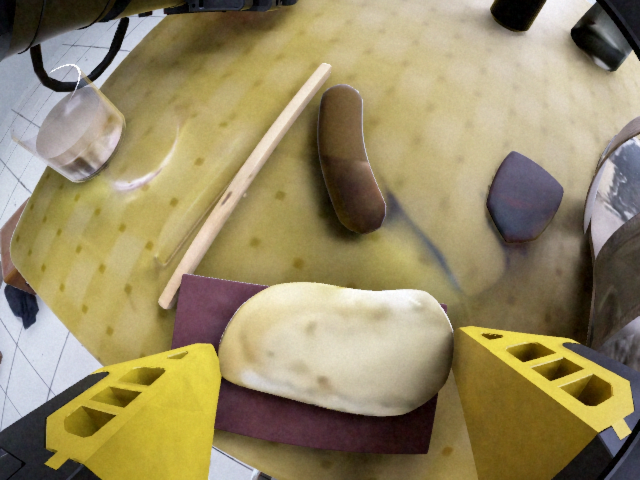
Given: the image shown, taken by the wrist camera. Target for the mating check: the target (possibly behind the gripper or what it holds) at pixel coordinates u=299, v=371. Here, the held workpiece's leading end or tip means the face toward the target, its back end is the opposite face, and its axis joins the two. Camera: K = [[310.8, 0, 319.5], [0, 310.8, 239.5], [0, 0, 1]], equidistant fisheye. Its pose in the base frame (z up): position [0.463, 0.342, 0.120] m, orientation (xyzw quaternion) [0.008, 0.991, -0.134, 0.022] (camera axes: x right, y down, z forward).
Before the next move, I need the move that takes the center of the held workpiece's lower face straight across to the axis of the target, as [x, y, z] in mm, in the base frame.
[12.4, 7.9, 0.0]

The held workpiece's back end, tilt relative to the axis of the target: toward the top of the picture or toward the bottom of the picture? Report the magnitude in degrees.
down, 7.7°

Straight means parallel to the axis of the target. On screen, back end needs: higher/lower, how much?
Higher, 7.7°

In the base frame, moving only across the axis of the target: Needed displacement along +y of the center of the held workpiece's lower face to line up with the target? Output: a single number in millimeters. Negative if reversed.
8

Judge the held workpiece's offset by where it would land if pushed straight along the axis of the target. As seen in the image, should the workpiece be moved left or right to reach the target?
Left

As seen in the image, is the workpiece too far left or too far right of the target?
Too far right

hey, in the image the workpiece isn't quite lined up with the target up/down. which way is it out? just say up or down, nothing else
up

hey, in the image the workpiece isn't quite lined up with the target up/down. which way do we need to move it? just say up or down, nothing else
down

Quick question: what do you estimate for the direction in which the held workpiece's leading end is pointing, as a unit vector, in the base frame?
[0.01, -0.13, -0.99]

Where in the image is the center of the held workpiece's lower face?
(335, 350)

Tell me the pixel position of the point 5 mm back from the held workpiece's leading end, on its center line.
(336, 353)

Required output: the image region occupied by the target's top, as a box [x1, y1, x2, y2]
[163, 271, 449, 456]

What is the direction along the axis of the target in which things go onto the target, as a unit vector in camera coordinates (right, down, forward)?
[0.05, 0.27, 0.96]

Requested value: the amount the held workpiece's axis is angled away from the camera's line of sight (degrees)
12.7°

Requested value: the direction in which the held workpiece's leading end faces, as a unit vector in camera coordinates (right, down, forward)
[0.03, 0.13, 0.99]

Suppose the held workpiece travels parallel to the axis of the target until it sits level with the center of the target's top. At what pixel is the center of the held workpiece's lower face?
(335, 348)

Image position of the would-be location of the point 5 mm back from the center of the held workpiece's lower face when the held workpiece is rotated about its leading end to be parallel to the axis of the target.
(335, 351)
